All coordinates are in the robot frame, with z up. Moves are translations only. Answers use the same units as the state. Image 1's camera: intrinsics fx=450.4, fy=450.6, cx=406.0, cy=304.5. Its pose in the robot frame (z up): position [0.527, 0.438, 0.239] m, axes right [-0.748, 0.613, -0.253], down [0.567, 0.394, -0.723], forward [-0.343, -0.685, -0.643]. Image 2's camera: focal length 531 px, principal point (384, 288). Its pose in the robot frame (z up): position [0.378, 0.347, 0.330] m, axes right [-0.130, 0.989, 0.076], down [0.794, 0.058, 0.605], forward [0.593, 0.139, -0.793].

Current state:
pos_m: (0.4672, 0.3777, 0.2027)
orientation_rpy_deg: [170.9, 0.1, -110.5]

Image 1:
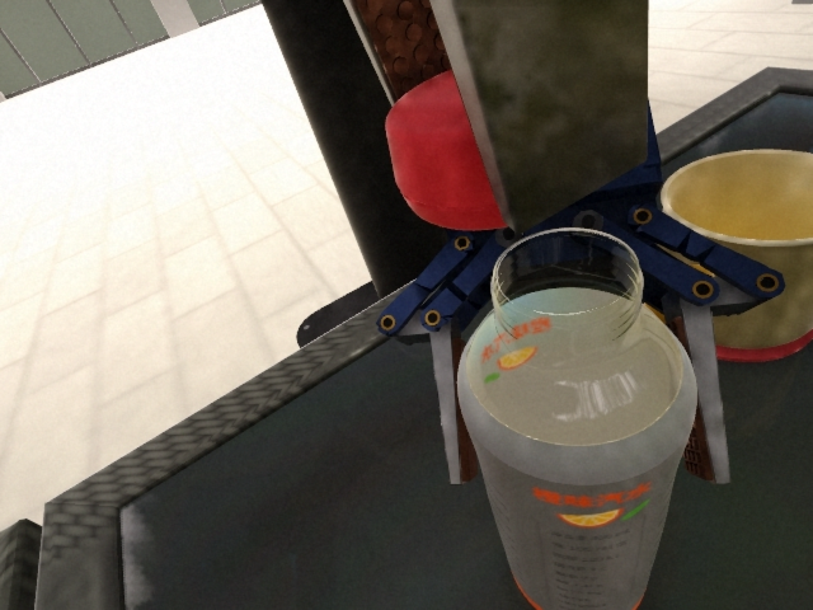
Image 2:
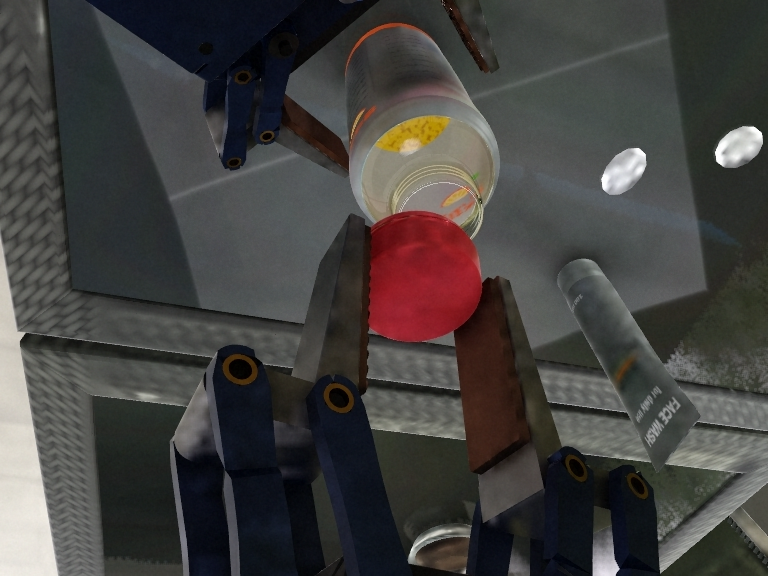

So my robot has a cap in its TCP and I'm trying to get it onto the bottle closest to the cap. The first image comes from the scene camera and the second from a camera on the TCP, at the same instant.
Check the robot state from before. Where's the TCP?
(0.4672, 0.3777, 0.2027)
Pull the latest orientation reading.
[170.9, 0.1, -110.5]
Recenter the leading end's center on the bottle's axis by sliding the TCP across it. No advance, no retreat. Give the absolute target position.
(0.4635, 0.3892, 0.2027)
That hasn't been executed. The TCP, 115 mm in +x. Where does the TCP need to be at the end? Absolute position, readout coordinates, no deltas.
(0.5822, 0.3777, 0.2027)
